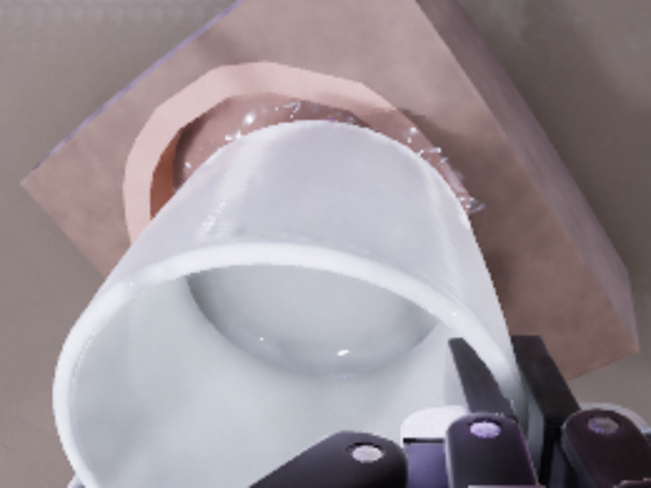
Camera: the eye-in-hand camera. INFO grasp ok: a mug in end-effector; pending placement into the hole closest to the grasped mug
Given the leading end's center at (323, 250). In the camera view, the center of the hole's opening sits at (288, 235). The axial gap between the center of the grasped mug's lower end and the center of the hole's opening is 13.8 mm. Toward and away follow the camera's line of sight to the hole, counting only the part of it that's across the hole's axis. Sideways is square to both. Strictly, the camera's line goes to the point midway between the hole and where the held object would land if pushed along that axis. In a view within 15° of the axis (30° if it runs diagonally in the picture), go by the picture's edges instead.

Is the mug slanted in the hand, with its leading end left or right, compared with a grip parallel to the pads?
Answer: Right

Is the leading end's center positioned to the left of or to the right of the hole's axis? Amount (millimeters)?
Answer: 9.7 mm right

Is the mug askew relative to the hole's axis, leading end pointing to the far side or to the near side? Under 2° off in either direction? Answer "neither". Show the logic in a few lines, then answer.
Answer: Leading end at (323, 250)
50 mm back along its center line: (301, 383)
If it were straight, that would be at (273, 381)
The difference has a component of 8.2 px to the near side
At about 3.58 px/mm, that's 8.2 / 3.58 = 2.3 mm
Its rear end leans asin(2.3 / 50) = 3° that way, so its leading end points to the far side
Final answer: Far side

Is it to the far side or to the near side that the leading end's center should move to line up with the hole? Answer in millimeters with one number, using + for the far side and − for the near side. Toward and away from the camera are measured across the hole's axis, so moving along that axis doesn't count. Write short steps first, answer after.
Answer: Leading end at (323, 250), hole at (288, 235)
Gap along the axis ≈ 13.8 mm
Pushed straight in, it lands at (334, 222)
Its miss has a component of 30.1 px to the near side
Scale that way ≈ 3.14 px/mm
Offset = 30.1 / 3.14 = 9.6 mm
Final answer: 9.6

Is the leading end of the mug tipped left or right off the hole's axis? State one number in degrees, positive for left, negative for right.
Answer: 6

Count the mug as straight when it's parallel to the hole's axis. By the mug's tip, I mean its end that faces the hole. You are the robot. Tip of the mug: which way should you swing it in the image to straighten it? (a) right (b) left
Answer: a

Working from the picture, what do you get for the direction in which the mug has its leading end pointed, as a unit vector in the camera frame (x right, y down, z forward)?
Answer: [0.07, -0.61, 0.79]

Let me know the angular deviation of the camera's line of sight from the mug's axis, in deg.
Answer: 33

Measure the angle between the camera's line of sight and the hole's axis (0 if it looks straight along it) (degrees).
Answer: 35

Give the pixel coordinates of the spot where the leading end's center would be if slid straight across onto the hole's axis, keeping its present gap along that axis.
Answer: (275, 263)

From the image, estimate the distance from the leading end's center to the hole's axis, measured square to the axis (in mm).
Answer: 13.6
